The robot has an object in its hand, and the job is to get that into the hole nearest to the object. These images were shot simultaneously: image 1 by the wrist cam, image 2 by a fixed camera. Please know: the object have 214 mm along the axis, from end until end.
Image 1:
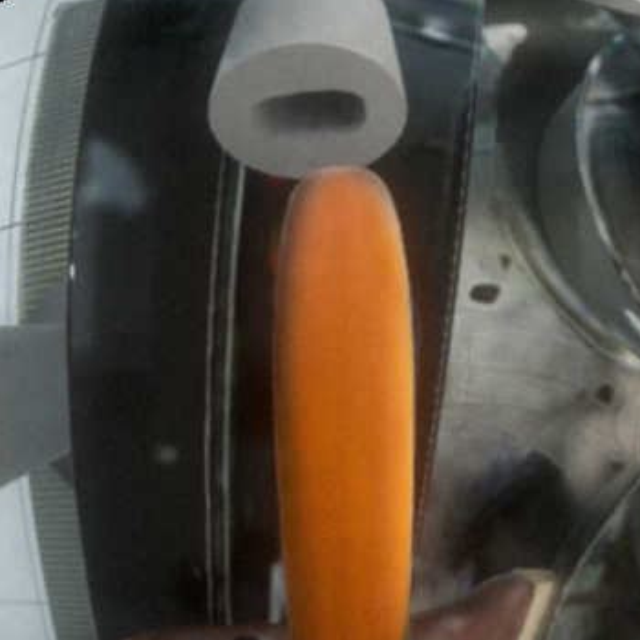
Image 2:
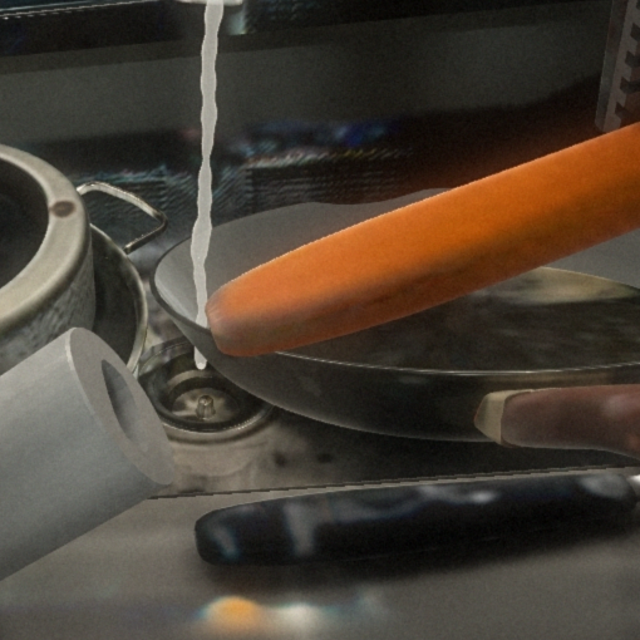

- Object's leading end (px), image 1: (340, 175)
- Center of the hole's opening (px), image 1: (307, 116)
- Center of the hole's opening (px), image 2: (124, 404)
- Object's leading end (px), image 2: (210, 329)
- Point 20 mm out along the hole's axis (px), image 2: (231, 339)
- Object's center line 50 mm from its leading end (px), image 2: (533, 210)
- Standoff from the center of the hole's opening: 17.5 mm
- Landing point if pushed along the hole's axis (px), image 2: (120, 386)
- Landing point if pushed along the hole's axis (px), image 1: (338, 116)
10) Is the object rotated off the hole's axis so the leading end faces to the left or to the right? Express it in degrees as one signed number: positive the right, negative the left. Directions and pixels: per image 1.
-1
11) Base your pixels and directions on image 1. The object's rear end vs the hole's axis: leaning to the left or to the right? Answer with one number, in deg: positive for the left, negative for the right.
-1
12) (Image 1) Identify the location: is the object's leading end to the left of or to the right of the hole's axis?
Right
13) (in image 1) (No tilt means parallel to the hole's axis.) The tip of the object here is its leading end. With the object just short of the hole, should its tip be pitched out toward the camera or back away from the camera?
Back away from the camera
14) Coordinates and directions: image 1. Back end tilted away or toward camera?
away
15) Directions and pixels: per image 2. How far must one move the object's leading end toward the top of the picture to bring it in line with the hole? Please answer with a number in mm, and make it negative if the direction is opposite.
-2.9
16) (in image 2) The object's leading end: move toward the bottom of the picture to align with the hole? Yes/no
Yes
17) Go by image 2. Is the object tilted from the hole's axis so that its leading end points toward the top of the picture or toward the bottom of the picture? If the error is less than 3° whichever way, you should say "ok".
Up
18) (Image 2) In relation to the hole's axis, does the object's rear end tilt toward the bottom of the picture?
Yes
